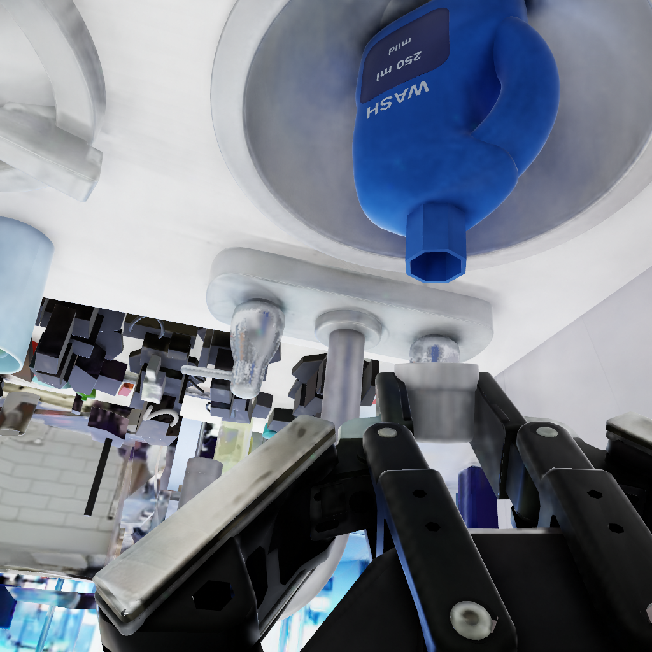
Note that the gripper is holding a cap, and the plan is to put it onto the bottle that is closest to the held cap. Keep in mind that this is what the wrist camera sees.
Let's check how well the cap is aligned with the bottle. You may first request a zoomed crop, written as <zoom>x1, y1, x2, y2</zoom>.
<zoom>310, 150, 580, 420</zoom>
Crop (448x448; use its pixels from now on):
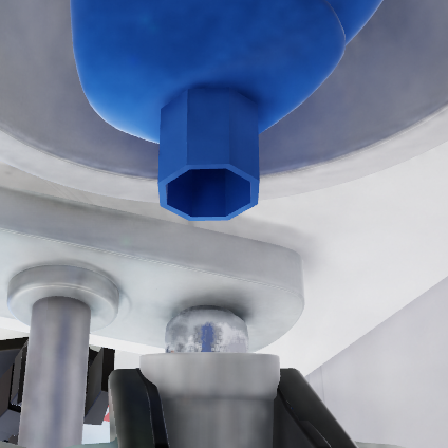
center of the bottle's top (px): (208, 194)
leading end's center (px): (208, 355)
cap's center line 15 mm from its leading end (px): (209, 437)
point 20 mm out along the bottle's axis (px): (208, 284)
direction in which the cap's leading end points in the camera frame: [0.01, -0.99, 0.12]
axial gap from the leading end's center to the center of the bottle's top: 30 mm
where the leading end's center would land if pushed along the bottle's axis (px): (208, 221)

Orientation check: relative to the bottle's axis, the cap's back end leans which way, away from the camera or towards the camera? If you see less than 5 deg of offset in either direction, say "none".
away

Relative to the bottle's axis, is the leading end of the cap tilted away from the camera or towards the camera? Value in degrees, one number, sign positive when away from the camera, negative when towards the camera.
-22.2

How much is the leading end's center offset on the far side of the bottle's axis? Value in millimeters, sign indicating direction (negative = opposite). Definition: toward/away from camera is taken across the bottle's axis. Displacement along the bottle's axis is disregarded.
9

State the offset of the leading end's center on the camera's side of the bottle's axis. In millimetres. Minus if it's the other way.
-9
